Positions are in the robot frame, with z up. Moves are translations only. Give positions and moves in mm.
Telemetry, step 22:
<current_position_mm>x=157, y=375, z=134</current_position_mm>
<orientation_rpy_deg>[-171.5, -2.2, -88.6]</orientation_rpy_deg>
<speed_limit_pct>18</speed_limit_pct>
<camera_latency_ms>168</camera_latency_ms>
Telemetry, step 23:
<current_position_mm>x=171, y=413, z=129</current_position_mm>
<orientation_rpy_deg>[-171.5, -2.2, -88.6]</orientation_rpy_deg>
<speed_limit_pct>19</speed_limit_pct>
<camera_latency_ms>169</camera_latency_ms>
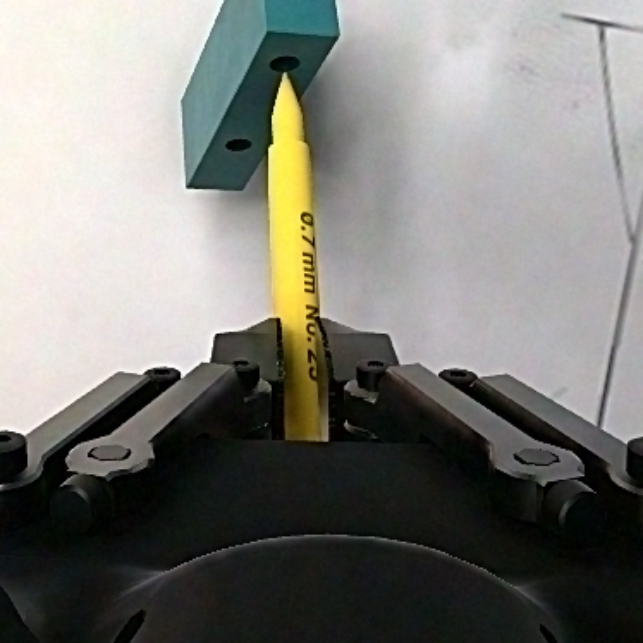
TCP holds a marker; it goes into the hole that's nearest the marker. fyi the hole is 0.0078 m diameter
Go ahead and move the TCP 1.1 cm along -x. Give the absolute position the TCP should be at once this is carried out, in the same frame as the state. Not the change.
x=160, y=413, z=129
